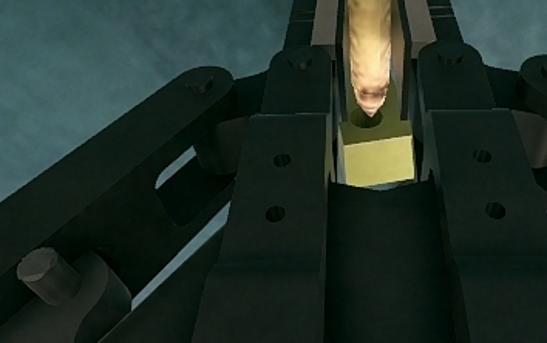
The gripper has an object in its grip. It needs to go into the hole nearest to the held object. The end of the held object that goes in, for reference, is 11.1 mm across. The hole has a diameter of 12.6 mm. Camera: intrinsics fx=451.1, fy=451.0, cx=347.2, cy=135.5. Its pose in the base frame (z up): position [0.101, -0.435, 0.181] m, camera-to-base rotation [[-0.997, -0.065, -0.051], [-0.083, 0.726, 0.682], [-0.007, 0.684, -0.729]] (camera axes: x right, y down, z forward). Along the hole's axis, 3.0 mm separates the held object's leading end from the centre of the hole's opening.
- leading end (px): (370, 114)
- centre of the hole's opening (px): (366, 117)
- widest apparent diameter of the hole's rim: 33 px
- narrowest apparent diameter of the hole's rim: 22 px
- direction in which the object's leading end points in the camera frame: [0.05, 0.56, 0.83]
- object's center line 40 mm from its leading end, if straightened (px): (369, 16)
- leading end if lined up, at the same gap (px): (366, 111)
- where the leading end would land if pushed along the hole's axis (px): (370, 121)

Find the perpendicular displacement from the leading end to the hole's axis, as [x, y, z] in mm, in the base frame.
[1.6, 0.2, -2.3]

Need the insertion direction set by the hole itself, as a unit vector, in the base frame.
[-0.12, 0.99, 0.00]

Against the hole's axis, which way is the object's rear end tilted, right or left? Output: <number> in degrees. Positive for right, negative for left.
-0.1

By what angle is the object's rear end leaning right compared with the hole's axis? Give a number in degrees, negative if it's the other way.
-0.1

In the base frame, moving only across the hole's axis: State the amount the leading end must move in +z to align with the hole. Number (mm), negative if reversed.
-2.3

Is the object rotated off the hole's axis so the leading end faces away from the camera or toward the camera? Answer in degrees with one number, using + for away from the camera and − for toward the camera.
12.6

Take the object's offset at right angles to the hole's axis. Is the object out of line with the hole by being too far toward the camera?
Yes

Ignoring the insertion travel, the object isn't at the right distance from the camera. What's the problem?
It's too close to the camera.
